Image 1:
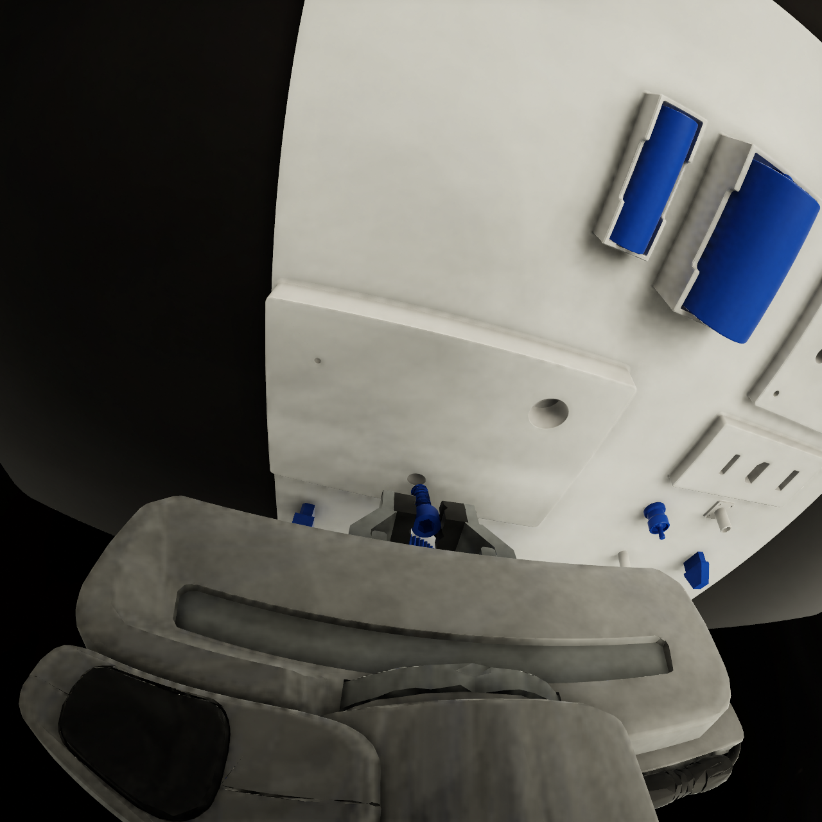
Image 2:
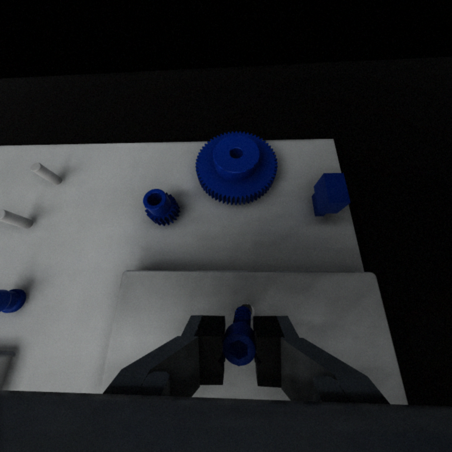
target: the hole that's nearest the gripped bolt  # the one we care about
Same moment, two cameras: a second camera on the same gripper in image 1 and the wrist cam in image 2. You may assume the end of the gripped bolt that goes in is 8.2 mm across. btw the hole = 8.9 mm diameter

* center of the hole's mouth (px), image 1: (416,479)
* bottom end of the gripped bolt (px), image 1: (419,491)
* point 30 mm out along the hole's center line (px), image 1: (410,531)
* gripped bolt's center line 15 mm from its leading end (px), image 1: (422,509)
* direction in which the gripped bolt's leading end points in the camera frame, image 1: [-0.09, -0.37, 0.92]
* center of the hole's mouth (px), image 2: (246,312)
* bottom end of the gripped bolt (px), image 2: (242,313)
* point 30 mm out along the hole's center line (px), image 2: (251,319)
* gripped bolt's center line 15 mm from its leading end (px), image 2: (241,329)
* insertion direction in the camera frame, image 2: [0.04, 0.34, 0.94]
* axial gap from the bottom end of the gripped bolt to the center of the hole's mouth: 6.5 mm
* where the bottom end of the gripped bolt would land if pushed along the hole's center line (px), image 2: (242,312)
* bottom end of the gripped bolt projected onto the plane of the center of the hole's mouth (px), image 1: (420,480)

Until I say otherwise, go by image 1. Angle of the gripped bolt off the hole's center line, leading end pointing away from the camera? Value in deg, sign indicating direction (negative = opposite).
+21
